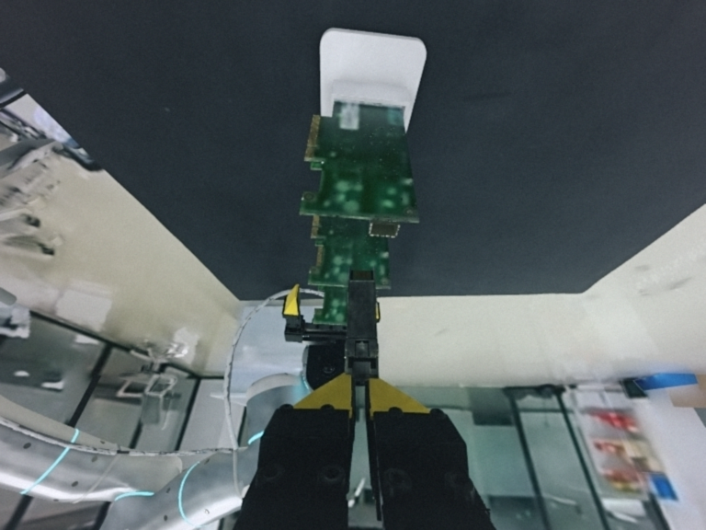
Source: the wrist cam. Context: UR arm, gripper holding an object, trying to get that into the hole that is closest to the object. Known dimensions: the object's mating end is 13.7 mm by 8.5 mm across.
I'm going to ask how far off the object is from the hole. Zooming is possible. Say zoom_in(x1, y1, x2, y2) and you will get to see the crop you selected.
zoom_in(270, 180, 450, 360)
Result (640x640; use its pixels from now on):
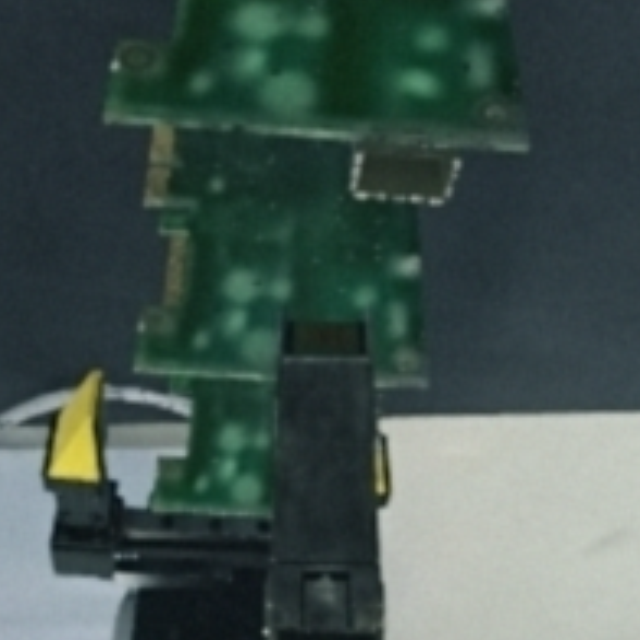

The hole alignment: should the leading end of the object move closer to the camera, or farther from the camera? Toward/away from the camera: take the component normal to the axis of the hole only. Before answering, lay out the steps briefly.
Leading end at (326, 316), hole at (404, 176)
Gap along the axis ≈ 19.9 mm
Pushed straight in, it lands at (326, 211)
Its miss has a component of 32.3 px farther from the camera
Scale that way ≈ 4.15 px/mm
Offset = 32.3 / 4.15 = 7.8 mm
So: closer

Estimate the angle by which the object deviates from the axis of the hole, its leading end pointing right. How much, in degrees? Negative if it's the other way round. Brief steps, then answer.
Leading end at (326, 316)
30 mm back along its center line: (326, 503)
If it were straight, that would be at (324, 509)
The difference has a component of 2.1 px right
At about 7.66 px/mm, that's 2.1 / 7.66 = 0.3 mm
Its rear end leans asin(0.3 / 30) = 1° that way, so its leading end points left
So: -1

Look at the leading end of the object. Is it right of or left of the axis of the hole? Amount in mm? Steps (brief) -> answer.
Leading end at (326, 316), hole at (404, 176)
Gap along the axis ≈ 19.9 mm
Pushed straight in, it lands at (326, 211)
Its miss has a component of 78.1 px left
Scale that way ≈ 6.41 px/mm
Offset = 78.1 / 6.41 = 12.2 mm
So: left, 12.2 mm

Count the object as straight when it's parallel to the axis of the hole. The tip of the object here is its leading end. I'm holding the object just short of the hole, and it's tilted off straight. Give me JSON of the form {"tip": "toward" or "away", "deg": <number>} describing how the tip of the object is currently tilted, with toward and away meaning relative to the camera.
{"tip": "away", "deg": 4}

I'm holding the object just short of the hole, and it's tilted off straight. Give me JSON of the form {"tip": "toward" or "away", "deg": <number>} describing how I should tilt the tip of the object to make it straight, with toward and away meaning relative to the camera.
{"tip": "toward", "deg": 4}

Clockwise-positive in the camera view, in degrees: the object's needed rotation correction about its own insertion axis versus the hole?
7°

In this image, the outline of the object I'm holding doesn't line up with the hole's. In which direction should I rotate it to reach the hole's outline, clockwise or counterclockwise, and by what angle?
Clockwise, 7°.

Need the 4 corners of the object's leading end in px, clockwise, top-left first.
(278, 299), (373, 298), (371, 332), (281, 333)

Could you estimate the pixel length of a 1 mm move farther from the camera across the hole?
4.4

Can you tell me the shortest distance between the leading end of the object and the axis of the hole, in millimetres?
14.5 mm
